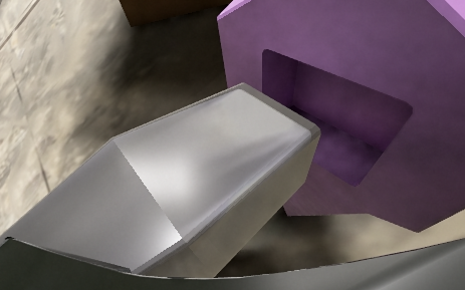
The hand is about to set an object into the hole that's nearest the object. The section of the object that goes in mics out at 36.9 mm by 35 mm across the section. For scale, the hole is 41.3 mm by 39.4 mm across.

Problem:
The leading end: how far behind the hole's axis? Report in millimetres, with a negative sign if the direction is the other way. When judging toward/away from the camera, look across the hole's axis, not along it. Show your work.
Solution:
Leading end at (273, 134), hole at (312, 122)
Gap along the axis ≈ 9.9 mm
Pushed straight in, it lands at (302, 112)
Its miss has a component of 0.5 px toward the viewer
Scale that way ≈ 2.06 px/mm
Offset = 0.5 / 2.06 = 0.2 mm
Answer: -0.2

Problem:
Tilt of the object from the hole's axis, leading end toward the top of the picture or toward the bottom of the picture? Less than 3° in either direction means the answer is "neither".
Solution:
down

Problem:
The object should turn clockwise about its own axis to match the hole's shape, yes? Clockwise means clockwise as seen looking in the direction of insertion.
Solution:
yes

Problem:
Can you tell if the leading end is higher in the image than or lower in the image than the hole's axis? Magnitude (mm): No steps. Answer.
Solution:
higher, 4.5 mm

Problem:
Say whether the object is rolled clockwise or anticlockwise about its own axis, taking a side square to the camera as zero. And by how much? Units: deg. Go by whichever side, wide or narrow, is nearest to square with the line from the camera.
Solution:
anticlockwise, 31°

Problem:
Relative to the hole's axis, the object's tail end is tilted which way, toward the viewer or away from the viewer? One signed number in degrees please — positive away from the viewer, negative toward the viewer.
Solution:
-1

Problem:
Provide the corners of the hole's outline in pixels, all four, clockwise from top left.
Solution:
(262, 46), (418, 106), (356, 188), (262, 129)

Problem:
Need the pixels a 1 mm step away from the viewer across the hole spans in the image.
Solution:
2.1

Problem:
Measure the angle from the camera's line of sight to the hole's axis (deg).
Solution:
62°

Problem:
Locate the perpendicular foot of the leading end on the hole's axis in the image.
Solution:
(283, 144)

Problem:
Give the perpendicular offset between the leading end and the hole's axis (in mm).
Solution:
4.5 mm

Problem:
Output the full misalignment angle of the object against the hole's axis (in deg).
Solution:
4°
